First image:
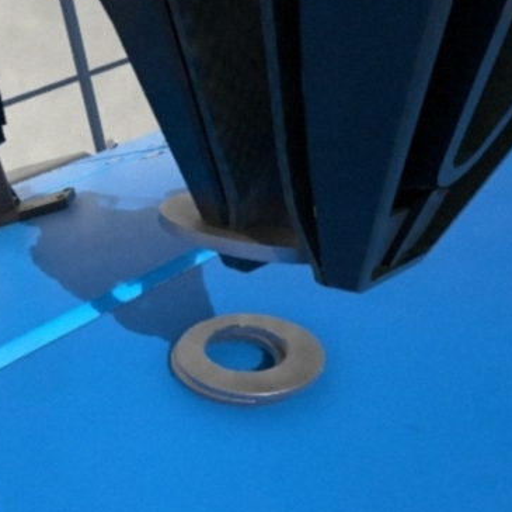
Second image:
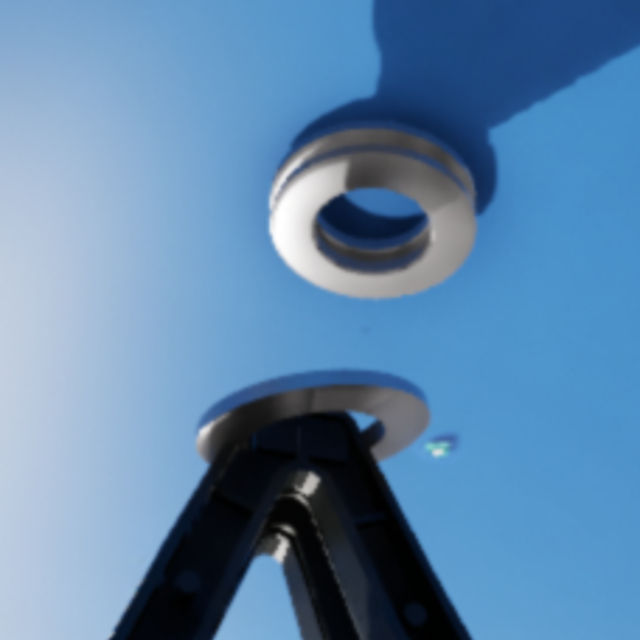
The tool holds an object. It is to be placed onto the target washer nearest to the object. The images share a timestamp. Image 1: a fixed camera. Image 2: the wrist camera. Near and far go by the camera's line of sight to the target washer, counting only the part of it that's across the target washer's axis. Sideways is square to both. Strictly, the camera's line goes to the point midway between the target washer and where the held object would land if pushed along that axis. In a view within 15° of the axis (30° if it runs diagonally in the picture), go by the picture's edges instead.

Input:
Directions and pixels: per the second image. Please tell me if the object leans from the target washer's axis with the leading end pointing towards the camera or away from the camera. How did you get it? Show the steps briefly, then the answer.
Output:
If it were straight, the object would be seen about 55° from end-on
It's seen about 68° from end-on
Its rear end leans 68 - 55 = 13° away from the camera, so its leading end points towards the camera
=> Towards
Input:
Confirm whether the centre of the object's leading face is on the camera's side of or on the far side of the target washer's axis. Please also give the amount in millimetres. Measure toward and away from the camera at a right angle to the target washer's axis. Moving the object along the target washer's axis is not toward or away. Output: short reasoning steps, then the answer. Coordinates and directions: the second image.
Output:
The second image: leading end at (312, 419), target washer at (372, 233)
The first image: leading end at (249, 228), target washer at (243, 346)
Let g be the gap along the axis, d the offset away from the second image's camera, and s the offset to the right in the second image
s ≈ -6.7 mm
In the second image it looks 24.1 mm out along the axis: 0.71 g + 0.71 d + 0.02 s = 24.1
In the first image it looks 19.4 mm out along the axis: 0.78 g - 0.28 d + 0.56 s = 19.4
Solving: g = 30.9 mm, d = 3.3 mm
=> Far side, 3.3 mm
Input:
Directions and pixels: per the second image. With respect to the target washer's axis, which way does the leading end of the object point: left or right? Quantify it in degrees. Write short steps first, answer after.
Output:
Leading end at (312, 419)
10 mm back along its center line: (322, 495)
If it were straight, that would be at (306, 487)
The difference has a component of 16.0 px right
At about 8.17 px/mm, that's 16.0 / 8.17 = 2.0 mm
Its rear end leans asin(2.0 / 10) = 12° that way, so its leading end points left
=> Left, 12°
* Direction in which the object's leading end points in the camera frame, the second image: [-0.13, -0.84, 0.53]
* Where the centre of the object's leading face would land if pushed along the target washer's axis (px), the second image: (326, 247)
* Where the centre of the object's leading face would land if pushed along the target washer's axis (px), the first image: (242, 367)
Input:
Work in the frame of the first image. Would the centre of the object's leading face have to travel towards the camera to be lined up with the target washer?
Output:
No
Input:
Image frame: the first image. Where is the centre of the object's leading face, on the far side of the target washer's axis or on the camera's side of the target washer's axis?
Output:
Camera's side
